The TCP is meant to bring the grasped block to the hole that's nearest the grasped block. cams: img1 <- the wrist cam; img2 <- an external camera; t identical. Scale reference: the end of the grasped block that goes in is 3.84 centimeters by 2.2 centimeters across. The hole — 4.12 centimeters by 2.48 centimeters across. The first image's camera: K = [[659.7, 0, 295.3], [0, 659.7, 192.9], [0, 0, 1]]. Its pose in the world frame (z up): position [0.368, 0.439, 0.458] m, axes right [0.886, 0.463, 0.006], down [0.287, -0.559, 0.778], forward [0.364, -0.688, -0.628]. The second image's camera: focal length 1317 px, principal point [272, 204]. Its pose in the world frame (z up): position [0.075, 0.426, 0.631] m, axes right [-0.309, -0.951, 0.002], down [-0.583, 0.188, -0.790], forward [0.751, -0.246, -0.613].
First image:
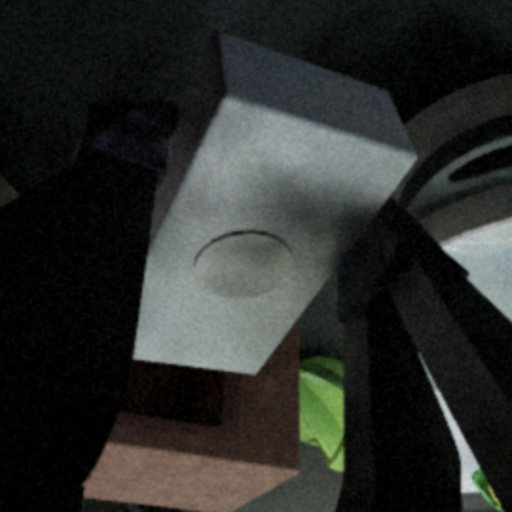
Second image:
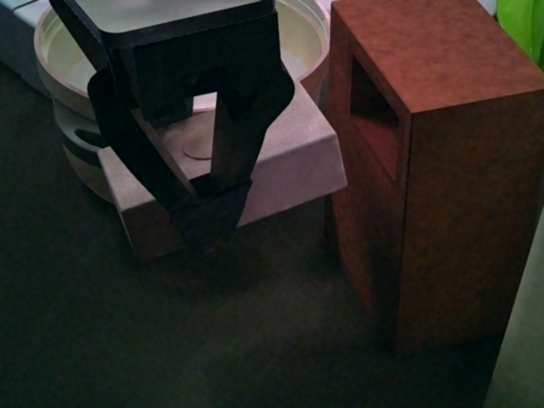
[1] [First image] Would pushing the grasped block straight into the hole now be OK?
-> No. Swing the grasped block's rear end 11 degrees toward the bottom of the picture, pivoting on its leading end. Roll it 4 degrees clockwise, as seen from its rear end. Shift the grasped block 1 mm to the left and 3 mm toward the bottom of the picture. Then push it straight in.

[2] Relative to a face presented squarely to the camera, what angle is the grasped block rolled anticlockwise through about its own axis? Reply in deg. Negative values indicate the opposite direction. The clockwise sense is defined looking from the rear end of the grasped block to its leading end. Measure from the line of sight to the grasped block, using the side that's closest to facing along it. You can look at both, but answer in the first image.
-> 26

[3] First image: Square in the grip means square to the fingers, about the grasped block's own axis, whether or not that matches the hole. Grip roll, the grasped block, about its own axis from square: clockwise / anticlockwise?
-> Anticlockwise
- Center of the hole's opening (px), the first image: [149, 367]
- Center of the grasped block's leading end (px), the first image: [178, 327]
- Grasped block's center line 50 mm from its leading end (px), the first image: [266, 178]
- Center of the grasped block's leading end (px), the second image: [323, 131]
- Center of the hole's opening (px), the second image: [373, 116]
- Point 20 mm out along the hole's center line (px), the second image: [316, 126]
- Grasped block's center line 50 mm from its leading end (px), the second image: [180, 183]
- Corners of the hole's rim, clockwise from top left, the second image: [352, 53], [399, 118], [394, 181], [349, 114]
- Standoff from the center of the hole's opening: 17 mm
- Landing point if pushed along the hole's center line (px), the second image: [371, 122]
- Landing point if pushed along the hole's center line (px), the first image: [155, 355]

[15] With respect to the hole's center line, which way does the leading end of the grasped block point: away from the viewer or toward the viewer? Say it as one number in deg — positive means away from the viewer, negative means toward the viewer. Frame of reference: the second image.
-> -6

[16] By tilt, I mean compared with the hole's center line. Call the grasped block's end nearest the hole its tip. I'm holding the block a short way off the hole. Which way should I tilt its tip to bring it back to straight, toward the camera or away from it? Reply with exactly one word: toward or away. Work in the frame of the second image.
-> away

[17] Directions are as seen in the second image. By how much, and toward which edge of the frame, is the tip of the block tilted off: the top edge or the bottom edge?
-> 9° toward the top edge
